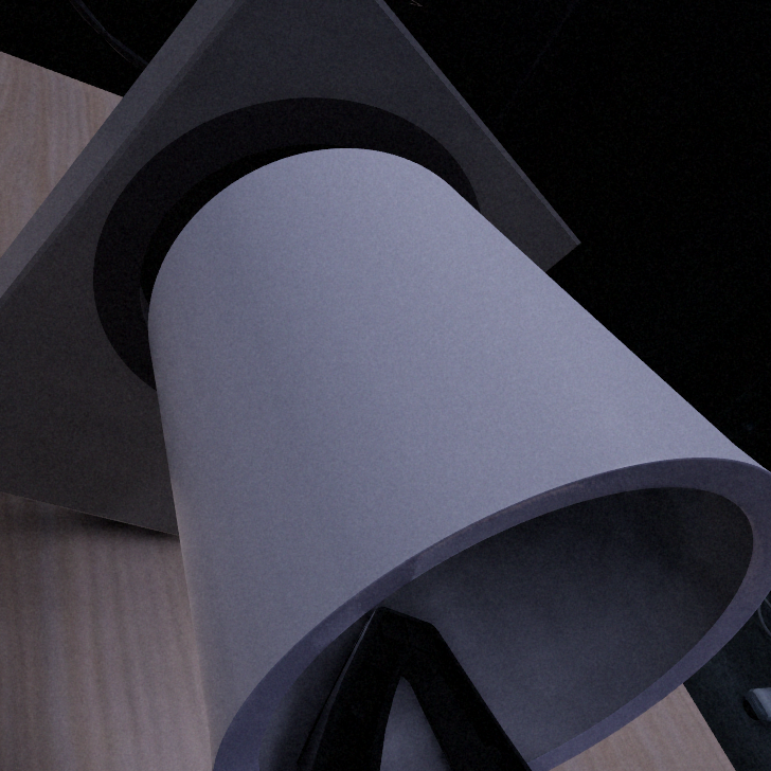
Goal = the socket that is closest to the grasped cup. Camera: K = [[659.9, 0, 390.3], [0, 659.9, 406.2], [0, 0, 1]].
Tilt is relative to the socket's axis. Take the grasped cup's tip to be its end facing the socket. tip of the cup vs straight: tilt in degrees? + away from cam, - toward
+7.1°
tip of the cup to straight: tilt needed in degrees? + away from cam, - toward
-7.1°
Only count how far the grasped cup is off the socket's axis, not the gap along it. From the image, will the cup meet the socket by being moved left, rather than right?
Yes
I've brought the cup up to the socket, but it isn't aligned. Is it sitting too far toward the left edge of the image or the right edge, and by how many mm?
The right edge, 4 mm
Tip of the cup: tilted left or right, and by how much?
Left by 4.7°
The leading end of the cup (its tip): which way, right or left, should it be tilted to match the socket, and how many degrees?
Right, 4.7°
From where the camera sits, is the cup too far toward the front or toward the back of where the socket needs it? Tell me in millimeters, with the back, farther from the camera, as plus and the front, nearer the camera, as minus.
-14 mm
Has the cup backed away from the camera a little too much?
No
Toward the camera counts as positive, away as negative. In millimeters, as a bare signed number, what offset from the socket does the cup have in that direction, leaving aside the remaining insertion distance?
14
